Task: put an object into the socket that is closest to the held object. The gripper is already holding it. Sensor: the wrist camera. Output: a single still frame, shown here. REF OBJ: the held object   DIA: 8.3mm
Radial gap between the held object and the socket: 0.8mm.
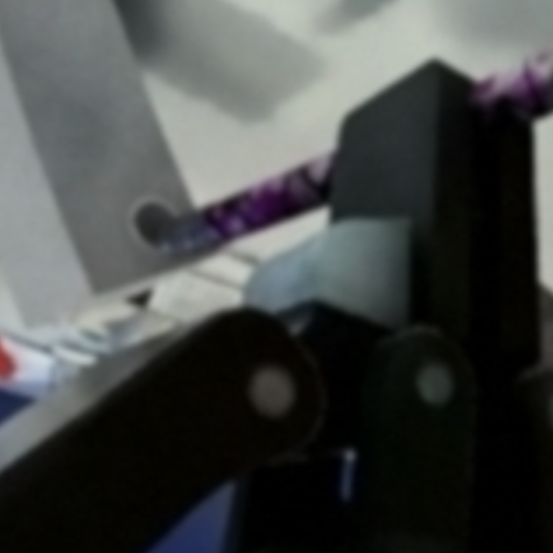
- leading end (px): (176, 240)
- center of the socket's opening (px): (156, 224)
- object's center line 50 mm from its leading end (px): (319, 183)
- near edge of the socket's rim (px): (138, 234)
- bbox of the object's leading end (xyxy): [157, 220, 194, 260]
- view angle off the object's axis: 29.1°
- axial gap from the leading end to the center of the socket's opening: 6.6 mm
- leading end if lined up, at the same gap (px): (170, 215)
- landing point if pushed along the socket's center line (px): (161, 248)

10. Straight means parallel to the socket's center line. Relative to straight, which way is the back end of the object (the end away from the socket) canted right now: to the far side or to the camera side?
Camera side

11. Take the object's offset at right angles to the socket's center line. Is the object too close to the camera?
Yes.

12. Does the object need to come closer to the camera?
No.

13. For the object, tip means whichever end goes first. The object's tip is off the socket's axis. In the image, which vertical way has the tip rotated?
Up

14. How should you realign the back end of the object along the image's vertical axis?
Tilt it up
